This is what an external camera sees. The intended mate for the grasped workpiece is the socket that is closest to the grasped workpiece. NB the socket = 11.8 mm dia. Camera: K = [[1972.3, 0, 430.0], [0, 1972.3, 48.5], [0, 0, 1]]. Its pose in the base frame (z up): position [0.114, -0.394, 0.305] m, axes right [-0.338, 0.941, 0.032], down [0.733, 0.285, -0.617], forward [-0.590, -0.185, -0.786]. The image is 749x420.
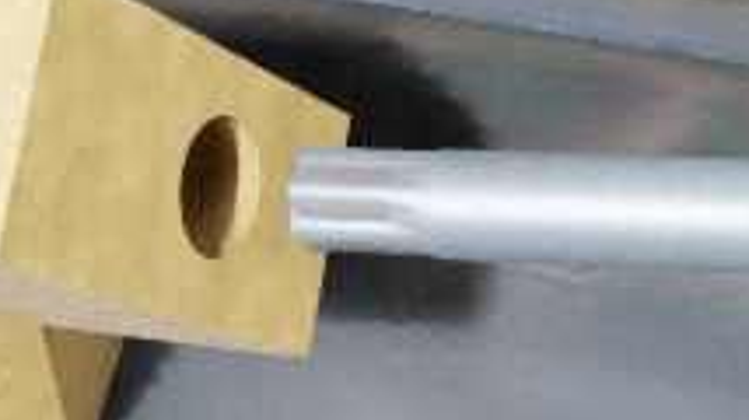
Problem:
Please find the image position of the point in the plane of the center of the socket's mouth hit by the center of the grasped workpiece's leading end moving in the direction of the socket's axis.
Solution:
x=223, y=192

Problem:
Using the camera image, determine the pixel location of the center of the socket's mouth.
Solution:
x=221, y=187

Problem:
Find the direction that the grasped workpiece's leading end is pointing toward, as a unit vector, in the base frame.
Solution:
[0.15, -0.96, -0.23]

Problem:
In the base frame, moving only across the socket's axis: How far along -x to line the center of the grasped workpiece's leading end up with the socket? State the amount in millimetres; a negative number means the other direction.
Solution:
0

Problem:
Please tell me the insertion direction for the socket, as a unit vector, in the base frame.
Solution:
[0.00, -0.93, -0.37]

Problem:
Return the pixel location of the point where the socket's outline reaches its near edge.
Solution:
x=179, y=184

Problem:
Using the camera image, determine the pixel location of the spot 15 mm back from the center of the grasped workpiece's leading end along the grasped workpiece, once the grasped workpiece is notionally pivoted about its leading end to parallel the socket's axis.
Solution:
x=467, y=212

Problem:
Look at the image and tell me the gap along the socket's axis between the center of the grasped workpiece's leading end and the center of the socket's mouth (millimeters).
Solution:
7

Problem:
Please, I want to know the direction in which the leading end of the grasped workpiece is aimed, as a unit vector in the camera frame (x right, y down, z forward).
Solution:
[-0.96, -0.02, 0.27]

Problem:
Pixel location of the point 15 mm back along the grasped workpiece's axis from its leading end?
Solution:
x=482, y=206

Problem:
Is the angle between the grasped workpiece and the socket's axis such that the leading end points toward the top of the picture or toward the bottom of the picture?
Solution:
down

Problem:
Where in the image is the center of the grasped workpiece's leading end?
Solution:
x=299, y=198

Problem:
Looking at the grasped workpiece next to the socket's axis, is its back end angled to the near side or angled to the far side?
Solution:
far side

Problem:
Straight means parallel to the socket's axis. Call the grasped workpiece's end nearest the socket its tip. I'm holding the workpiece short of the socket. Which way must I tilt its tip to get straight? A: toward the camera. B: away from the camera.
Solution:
B

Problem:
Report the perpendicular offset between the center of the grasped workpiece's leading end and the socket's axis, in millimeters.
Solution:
1
